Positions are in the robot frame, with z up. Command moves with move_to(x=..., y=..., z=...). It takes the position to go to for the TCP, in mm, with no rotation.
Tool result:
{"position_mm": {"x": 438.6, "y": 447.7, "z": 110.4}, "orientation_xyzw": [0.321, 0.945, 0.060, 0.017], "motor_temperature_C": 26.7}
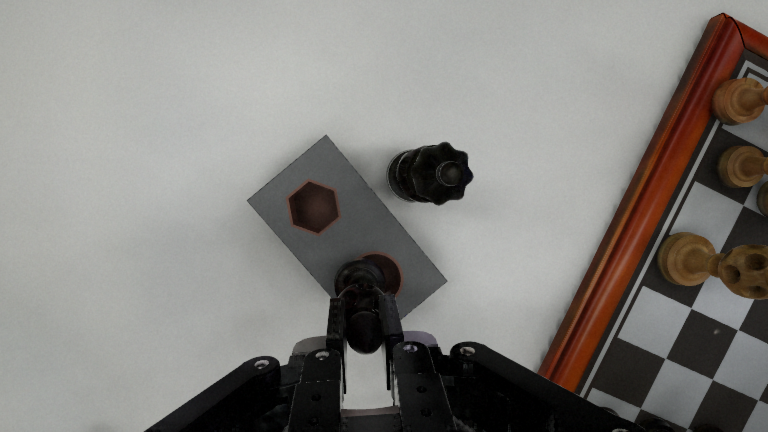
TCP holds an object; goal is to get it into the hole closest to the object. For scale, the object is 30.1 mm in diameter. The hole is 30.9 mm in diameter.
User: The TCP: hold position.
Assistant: move_to(x=438.6, y=447.7, z=110.4)
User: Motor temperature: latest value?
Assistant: 26.7 C
